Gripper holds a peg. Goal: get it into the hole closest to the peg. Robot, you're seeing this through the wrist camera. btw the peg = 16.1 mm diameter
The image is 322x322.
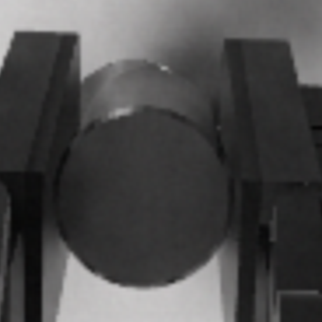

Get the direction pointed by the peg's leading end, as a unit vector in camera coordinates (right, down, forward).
[0.00, 0.04, 1.00]

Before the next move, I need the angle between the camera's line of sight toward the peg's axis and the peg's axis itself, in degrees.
7 degrees

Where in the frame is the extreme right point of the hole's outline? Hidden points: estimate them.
(203, 130)

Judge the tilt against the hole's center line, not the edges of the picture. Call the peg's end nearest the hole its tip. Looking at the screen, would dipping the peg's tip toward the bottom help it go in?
No

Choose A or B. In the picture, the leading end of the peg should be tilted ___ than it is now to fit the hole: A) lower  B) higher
B

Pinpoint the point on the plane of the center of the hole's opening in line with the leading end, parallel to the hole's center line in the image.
(149, 128)

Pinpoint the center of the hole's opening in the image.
(132, 130)

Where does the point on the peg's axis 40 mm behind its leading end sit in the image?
(144, 182)

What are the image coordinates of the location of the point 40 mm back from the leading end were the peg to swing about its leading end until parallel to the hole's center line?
(146, 217)

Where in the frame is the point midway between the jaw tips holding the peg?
(147, 147)

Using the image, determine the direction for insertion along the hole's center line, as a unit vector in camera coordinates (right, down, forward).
[-0.01, -0.04, 1.00]

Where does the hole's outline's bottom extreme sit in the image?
(132, 199)

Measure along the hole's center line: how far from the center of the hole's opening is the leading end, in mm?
Hard to tell when looking along the axis: probably 0 to 13 mm. A look from the side would help.

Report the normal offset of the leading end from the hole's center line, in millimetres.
2.0 mm
